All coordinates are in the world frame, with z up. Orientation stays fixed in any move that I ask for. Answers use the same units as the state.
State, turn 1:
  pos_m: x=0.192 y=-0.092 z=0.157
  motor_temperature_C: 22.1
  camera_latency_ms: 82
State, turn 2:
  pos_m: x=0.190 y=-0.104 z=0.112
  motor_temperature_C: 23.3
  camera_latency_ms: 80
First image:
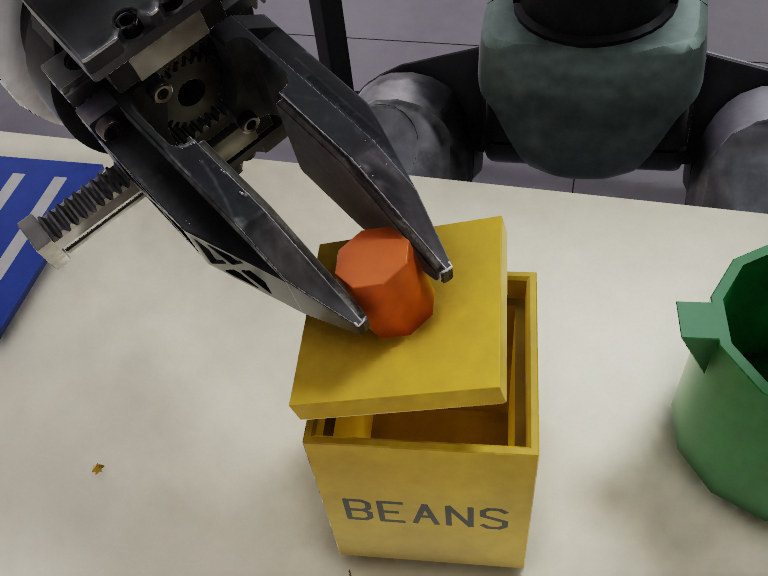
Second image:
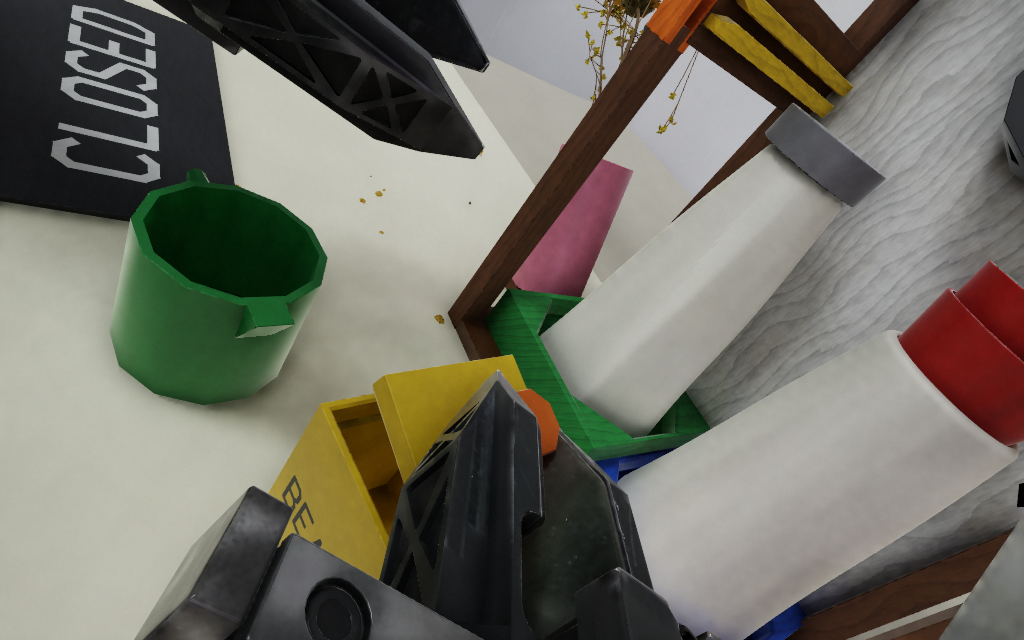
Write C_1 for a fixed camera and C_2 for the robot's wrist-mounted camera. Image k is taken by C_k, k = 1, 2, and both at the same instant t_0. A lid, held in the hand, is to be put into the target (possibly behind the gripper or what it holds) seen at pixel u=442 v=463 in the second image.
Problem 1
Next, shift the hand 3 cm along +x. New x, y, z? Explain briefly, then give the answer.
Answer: Now at x=0.190 y=-0.104 z=0.112
Move by x=0.030 y=0.000 z=0.000
x: 0.190 + 0.030 = 0.220
y: -0.104 + 0.000 = -0.104
z: 0.112 + 0.000 = 0.112
Answer: x=0.220 y=-0.104 z=0.112

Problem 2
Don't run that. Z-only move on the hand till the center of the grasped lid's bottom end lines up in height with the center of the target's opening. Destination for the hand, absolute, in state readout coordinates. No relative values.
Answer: x=0.190 y=-0.104 z=0.102
